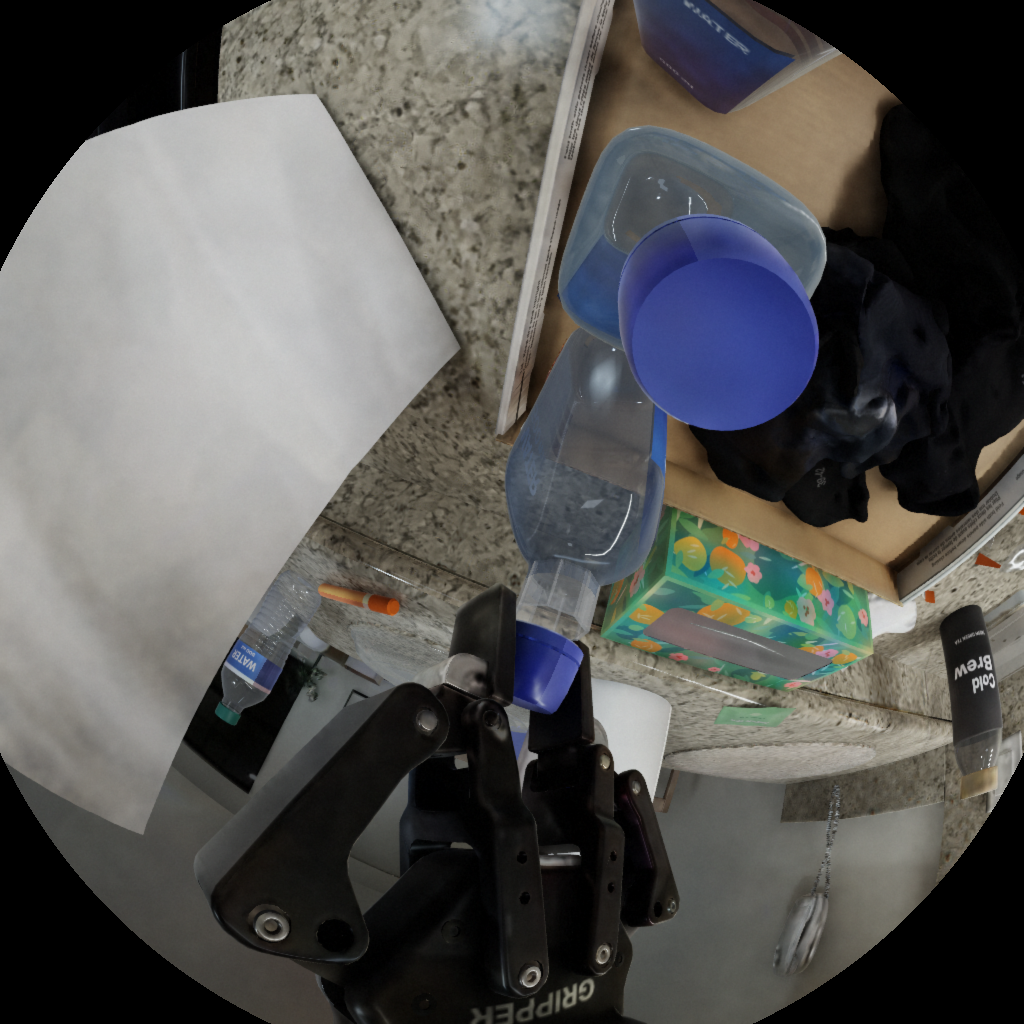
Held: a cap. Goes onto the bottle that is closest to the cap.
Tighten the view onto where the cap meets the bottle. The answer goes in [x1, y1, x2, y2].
[480, 560, 650, 730]
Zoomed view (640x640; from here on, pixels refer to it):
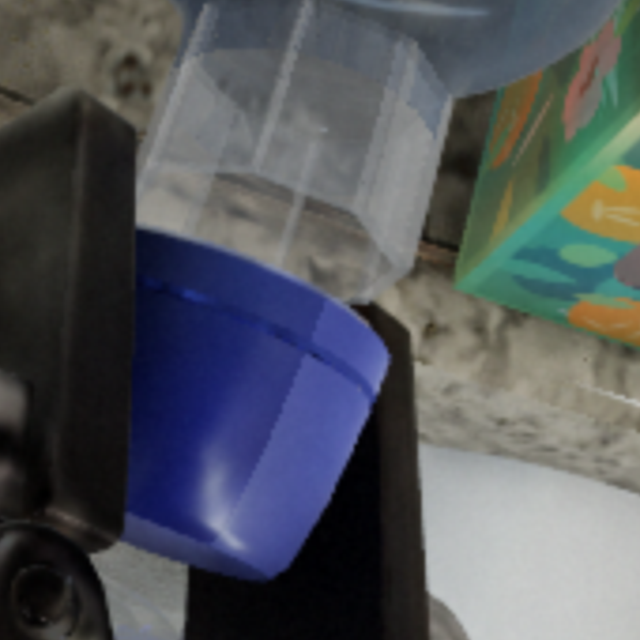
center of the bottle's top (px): (262, 238)
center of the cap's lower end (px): (215, 295)
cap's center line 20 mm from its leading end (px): (129, 511)
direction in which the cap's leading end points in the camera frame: [0.37, -0.78, 0.52]
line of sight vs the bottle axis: 66°
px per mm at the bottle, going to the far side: 4.8
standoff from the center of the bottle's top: 5.8 mm
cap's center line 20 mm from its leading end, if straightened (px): (139, 510)
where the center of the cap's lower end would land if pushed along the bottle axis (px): (235, 237)
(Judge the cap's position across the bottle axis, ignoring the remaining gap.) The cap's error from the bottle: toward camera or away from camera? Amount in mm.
Away from camera, 1.5 mm.
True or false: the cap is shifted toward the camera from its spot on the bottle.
False
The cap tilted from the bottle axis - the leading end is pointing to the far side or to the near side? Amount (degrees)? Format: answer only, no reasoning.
near side, 6°
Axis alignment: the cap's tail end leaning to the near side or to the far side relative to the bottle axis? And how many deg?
far side, 6°
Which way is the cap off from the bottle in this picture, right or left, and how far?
Left, 2.3 mm
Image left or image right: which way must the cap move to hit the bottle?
Image right
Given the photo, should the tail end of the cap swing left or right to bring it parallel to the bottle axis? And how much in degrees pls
right, 2°
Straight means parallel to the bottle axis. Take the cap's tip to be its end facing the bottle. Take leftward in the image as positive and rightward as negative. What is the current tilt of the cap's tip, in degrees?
-2°
